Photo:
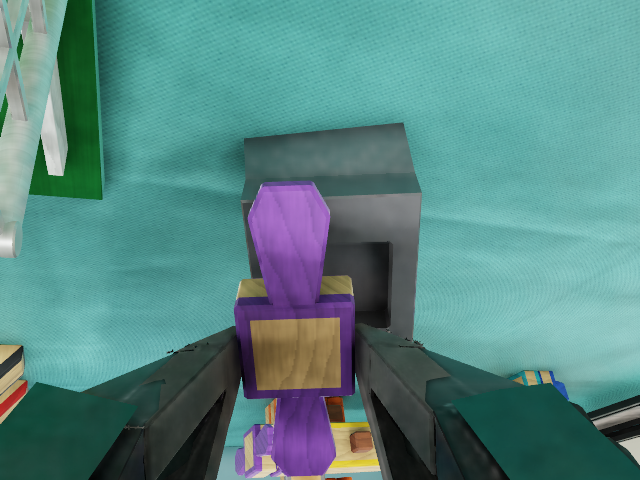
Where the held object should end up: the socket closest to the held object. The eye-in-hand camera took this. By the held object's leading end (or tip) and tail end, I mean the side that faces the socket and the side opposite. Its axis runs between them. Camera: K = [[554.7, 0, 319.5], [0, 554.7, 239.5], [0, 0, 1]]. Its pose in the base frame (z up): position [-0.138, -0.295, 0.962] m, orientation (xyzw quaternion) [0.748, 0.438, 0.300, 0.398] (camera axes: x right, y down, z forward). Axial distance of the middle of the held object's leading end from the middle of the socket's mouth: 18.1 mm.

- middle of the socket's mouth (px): (337, 288)
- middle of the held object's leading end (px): (298, 321)
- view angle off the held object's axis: 35°
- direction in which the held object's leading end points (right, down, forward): [-0.02, -0.44, 0.90]
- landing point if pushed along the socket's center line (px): (299, 284)
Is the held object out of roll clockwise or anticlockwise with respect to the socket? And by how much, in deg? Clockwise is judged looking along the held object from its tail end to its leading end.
clockwise, 1°
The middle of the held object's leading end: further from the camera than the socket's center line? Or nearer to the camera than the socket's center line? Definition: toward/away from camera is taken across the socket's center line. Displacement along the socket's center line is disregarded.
nearer
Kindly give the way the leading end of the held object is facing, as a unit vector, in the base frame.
[0.52, -0.18, -0.83]
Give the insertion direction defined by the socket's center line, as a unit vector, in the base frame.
[0.45, -0.13, -0.89]
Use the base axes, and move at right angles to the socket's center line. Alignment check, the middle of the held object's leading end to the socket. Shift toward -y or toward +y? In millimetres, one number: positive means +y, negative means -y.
10.2
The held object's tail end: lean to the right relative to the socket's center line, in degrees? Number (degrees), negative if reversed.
1
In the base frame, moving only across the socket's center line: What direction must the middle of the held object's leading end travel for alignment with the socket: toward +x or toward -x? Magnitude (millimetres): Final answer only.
+x, 6.9 mm
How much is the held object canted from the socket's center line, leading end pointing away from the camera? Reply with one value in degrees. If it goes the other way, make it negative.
6
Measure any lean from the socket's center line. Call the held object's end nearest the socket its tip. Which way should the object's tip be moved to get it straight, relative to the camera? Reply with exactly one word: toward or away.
toward
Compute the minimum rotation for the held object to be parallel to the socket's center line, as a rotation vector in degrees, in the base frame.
[3, 5, 1]
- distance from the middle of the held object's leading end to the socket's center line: 12.4 mm
